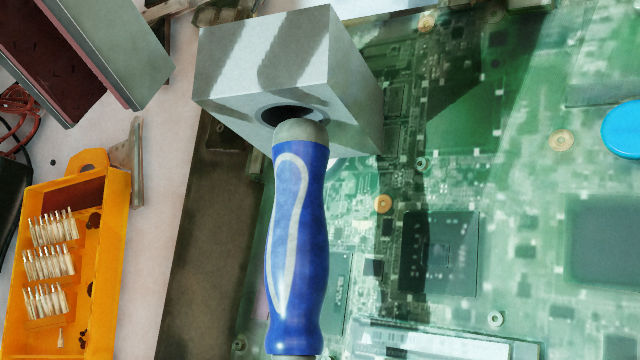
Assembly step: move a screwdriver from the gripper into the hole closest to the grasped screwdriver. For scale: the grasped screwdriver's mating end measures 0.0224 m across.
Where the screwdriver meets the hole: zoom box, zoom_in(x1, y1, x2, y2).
zoom_in(160, 60, 420, 320)
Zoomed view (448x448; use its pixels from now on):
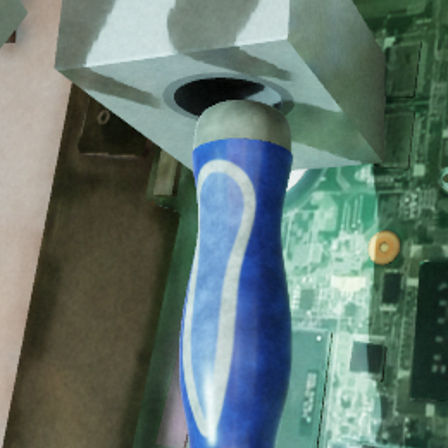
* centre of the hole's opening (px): [228, 100]
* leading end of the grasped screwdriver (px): [244, 107]
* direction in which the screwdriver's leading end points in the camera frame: [0.02, -0.95, 0.30]
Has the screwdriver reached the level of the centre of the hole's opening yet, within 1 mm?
yes
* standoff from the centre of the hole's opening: 0.9 mm
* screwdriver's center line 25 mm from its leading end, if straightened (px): [238, 210]
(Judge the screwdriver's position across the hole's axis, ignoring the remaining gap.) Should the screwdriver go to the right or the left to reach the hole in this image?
The left
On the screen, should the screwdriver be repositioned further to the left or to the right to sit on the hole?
It should be repositioned further to the left.
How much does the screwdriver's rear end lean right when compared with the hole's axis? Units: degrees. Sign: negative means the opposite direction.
1
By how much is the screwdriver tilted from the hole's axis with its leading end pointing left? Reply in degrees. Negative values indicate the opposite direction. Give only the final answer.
1
